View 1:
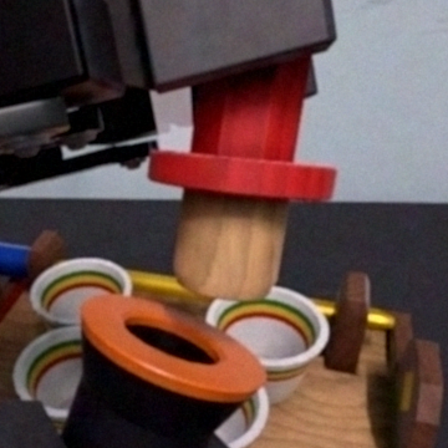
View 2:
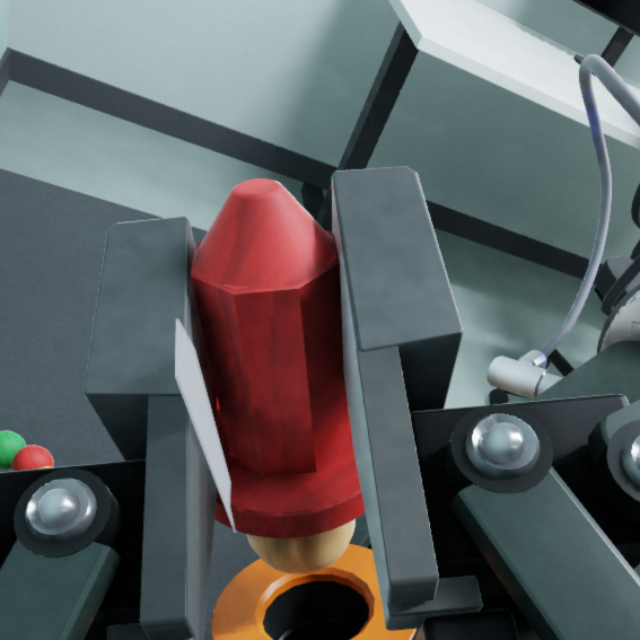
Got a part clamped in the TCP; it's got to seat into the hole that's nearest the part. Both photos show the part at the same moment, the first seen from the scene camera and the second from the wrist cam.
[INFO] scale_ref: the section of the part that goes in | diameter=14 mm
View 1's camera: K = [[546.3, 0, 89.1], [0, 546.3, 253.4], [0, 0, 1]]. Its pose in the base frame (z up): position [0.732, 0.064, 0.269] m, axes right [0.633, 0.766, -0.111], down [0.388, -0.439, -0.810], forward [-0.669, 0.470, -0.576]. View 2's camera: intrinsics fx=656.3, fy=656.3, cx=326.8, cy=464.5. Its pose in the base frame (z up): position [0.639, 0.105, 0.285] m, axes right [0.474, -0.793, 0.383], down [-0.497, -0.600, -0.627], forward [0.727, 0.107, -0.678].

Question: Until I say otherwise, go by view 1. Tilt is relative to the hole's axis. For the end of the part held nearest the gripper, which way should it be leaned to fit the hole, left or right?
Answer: right

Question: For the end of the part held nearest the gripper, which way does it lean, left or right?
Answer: left
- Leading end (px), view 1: (221, 288)
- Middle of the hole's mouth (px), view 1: (172, 335)
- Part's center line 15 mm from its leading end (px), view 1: (237, 180)
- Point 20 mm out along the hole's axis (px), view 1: (224, 204)
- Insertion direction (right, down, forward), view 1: [-0.31, 0.92, 0.24]
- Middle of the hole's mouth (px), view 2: (314, 606)
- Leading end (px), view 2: (302, 536)
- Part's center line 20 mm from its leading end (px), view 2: (287, 420)
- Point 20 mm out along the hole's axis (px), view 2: (296, 480)
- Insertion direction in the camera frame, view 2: [0.10, 0.85, 0.52]
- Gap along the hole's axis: 8.9 mm
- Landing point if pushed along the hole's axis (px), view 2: (309, 587)
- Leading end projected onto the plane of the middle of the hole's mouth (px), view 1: (198, 344)
